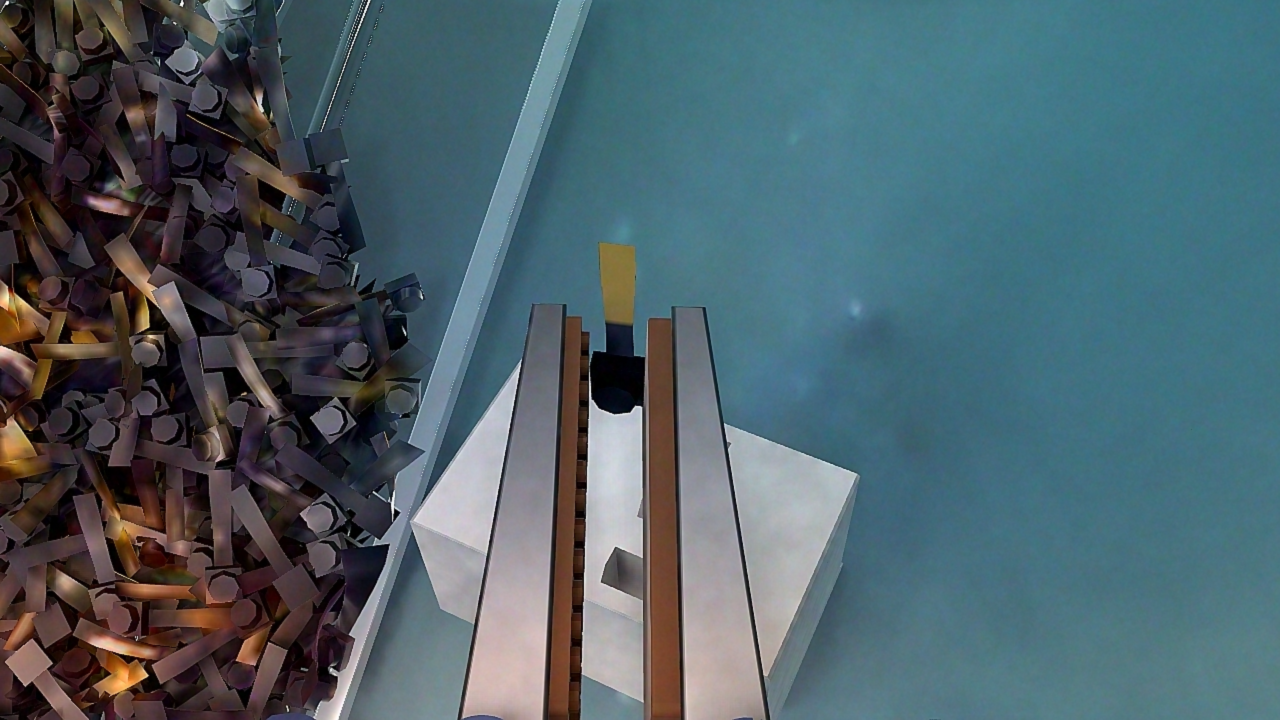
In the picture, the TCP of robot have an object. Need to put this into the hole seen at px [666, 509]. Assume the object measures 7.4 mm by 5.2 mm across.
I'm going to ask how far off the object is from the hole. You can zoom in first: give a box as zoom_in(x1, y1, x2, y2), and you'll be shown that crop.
zoom_in(360, 150, 840, 630)
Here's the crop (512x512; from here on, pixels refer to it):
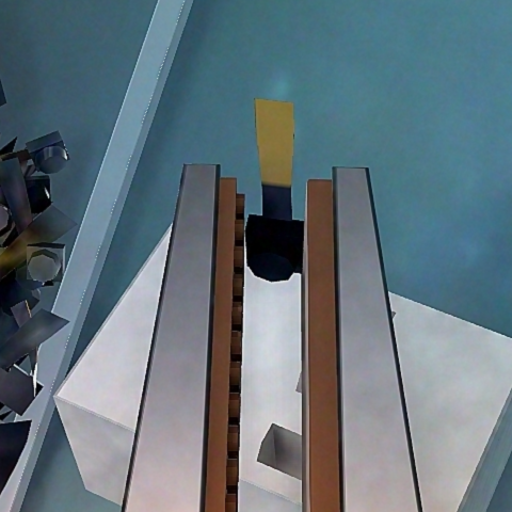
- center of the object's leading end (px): (275, 269)
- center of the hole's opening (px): (326, 383)
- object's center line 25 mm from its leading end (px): (270, 136)
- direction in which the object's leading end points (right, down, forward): [0.01, 0.64, 0.77]
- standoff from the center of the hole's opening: 32.5 mm
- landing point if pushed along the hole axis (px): (284, 395)

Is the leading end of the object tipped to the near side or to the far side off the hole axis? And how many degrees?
near side, 2 deg

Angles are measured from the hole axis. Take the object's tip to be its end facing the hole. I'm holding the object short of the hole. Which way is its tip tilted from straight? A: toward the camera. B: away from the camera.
A

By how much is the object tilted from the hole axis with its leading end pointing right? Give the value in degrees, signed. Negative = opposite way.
-1

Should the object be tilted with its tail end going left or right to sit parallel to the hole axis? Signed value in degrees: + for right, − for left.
-1

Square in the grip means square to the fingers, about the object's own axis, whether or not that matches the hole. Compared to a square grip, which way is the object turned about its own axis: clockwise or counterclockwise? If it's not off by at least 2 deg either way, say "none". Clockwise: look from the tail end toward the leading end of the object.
clockwise

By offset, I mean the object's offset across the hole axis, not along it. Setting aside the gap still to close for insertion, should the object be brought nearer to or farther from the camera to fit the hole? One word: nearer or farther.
farther

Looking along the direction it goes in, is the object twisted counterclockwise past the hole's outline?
Yes.

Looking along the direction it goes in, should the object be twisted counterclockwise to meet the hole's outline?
No.

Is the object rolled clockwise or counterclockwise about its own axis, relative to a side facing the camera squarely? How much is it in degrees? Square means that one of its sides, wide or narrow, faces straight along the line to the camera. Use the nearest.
clockwise, 12 deg
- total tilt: 2 deg
